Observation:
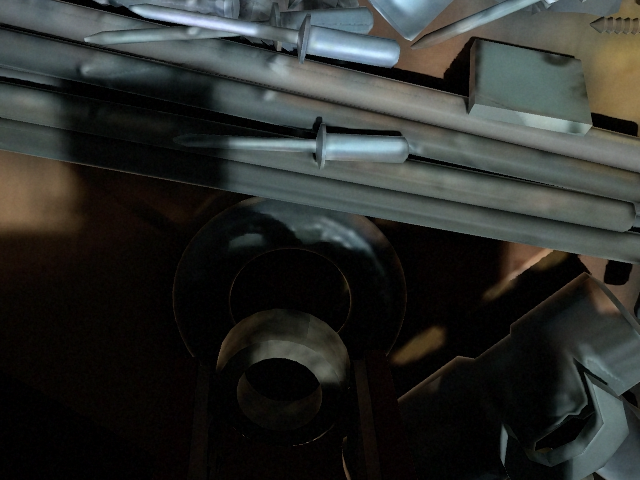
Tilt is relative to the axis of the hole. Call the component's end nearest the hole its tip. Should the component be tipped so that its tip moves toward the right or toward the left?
Its tip should move toward the left.

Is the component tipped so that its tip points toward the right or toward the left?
Its tip points toward the right.

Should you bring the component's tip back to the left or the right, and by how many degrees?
The left, 5°

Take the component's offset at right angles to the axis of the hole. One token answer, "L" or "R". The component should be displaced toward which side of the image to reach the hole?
R

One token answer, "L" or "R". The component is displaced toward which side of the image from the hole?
L

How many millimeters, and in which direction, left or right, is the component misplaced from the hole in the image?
1 mm, left

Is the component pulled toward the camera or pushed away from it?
pulled

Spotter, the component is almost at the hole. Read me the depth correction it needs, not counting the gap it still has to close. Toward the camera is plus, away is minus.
-7 mm

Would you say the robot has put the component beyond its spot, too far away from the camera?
No
